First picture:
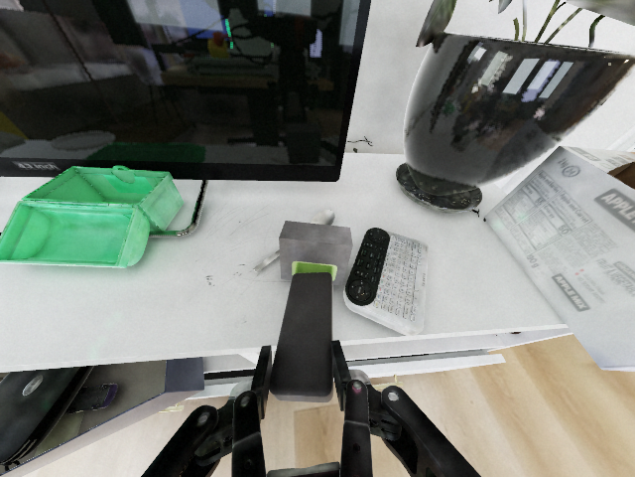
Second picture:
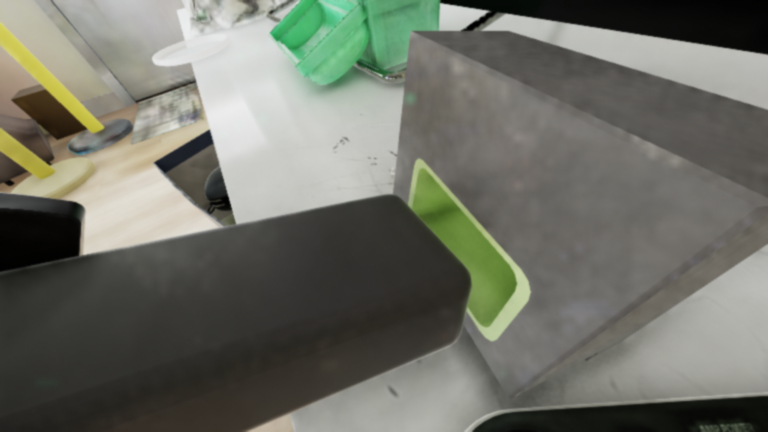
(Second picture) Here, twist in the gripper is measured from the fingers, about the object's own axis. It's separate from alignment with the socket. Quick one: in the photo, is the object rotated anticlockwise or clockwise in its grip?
It's rotated anticlockwise in its grip.
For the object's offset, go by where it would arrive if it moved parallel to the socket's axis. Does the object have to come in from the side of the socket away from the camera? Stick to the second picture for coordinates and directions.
Yes
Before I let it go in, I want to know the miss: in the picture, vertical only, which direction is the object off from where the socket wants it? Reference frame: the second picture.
Down
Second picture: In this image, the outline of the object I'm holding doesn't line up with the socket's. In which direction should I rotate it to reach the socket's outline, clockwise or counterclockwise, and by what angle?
Clockwise, 11°.
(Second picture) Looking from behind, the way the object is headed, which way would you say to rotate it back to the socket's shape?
Clockwise.
